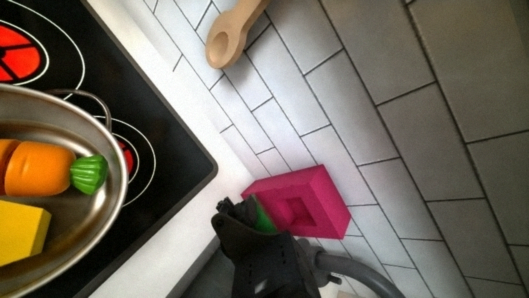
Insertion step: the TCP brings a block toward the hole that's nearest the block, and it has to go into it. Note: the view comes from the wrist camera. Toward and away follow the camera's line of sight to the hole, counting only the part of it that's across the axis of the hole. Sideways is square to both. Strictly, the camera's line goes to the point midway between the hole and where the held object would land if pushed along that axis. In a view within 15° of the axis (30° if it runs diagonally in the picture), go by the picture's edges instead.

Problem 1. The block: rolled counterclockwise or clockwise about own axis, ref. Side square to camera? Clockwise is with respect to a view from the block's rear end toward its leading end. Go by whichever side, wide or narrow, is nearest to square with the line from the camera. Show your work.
Across its leading end, its midline runs from (255, 198) to (275, 224)
Square to the camera, that would run from (255, 197) to (275, 226)
So it's rolled about 25° clockwise
Answer: Clockwise

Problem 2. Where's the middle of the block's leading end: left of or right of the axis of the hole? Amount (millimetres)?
Left, 24.5 mm

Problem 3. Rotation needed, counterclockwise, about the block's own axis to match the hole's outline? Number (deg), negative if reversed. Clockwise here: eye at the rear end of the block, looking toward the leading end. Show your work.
Across its leading end, its midline runs from (255, 198) to (275, 224)
Matched to the hole, that would run from (255, 198) to (275, 224)
So it's rolled about 0°
Answer: 0

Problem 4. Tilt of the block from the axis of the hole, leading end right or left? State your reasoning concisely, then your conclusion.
Leading end at (265, 211)
10 mm back along its center line: (257, 217)
If it were straight, that would be at (259, 218)
The difference has a component of 2.5 px left
At about 0.98 px/mm, that's 2.5 / 0.98 = 2.6 mm
Its rear end leans asin(2.6 / 10) = 15° that way, so its leading end points right
Answer: Right

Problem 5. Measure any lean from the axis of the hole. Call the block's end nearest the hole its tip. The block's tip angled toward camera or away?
toward

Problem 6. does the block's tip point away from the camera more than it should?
no

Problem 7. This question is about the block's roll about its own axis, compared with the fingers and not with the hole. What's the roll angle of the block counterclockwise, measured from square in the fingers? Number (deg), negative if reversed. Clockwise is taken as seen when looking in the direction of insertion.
0
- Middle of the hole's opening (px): (294, 212)
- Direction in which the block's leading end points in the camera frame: [0.80, -0.59, 0.10]
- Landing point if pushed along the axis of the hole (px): (276, 198)
